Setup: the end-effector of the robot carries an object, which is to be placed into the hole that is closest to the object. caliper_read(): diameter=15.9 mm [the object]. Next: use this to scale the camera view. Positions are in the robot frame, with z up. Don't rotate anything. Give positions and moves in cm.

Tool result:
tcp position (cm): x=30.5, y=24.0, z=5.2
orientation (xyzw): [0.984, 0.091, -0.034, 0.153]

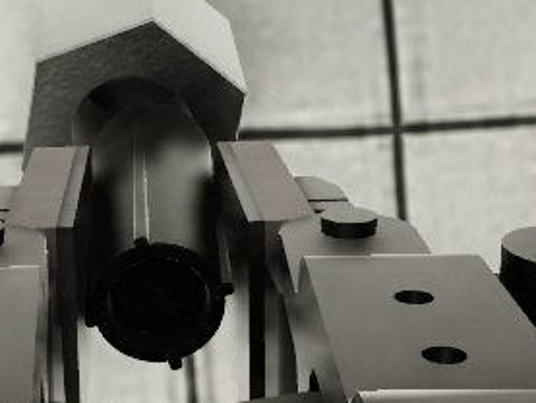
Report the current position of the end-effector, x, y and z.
x=30.5, y=24.0, z=5.2

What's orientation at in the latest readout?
[0.984, 0.091, -0.034, 0.153]
